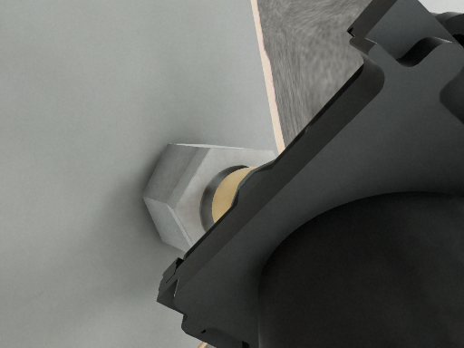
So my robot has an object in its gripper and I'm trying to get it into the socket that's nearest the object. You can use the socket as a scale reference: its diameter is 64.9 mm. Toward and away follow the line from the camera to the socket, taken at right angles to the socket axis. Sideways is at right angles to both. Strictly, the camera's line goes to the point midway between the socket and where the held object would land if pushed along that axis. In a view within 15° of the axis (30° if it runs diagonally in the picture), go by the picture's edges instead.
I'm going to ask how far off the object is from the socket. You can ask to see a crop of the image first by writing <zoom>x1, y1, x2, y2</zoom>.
<zoom>150, 120, 340, 310</zoom>
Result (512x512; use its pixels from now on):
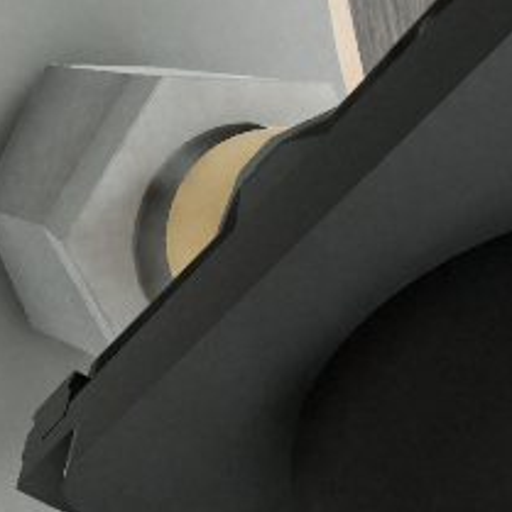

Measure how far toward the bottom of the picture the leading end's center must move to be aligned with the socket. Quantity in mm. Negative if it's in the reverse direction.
3.5

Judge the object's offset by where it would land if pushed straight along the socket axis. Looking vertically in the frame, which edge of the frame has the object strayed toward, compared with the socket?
The top edge

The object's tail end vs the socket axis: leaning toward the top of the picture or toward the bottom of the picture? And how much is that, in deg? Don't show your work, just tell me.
1 deg down

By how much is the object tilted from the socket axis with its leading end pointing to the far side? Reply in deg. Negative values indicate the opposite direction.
0

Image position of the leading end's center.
[262, 231]

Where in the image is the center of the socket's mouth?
[243, 236]

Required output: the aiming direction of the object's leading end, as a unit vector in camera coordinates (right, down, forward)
[-0.38, -0.10, 0.92]

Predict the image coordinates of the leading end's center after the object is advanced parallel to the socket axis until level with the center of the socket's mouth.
[253, 227]
